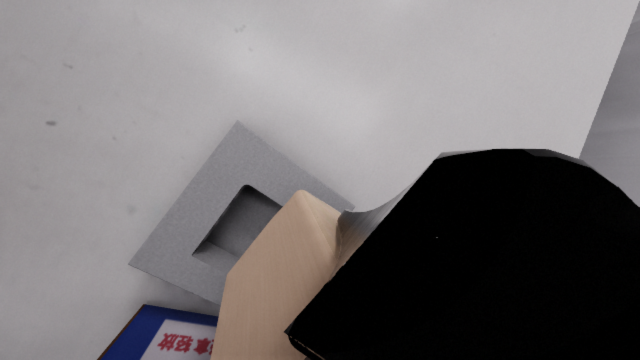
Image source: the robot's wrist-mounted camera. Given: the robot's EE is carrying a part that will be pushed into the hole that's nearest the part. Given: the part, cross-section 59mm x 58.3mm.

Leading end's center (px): (306, 252)
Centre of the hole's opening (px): (256, 240)
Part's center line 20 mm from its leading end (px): (316, 282)
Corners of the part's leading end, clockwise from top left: (298, 183), (371, 233), (311, 302), (226, 274)
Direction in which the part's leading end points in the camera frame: [-0.30, -0.34, 0.89]
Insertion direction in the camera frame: [-0.23, -0.09, 0.97]
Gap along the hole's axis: 35 mm
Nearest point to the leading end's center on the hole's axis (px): (249, 267)
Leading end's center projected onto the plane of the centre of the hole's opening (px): (298, 229)
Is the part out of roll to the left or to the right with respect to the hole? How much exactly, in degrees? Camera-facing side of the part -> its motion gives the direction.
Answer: Right, 1°
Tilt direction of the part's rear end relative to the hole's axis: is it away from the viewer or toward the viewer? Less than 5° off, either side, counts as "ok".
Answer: Away
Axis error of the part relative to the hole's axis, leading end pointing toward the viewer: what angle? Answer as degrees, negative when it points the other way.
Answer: 15
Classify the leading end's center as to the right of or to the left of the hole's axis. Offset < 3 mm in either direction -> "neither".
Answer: Right
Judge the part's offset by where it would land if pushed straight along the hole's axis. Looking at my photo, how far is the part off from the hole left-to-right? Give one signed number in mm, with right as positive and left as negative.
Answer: +30 mm
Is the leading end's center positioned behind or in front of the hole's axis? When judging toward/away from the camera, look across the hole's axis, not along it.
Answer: In front
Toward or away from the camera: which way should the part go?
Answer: Away from the camera
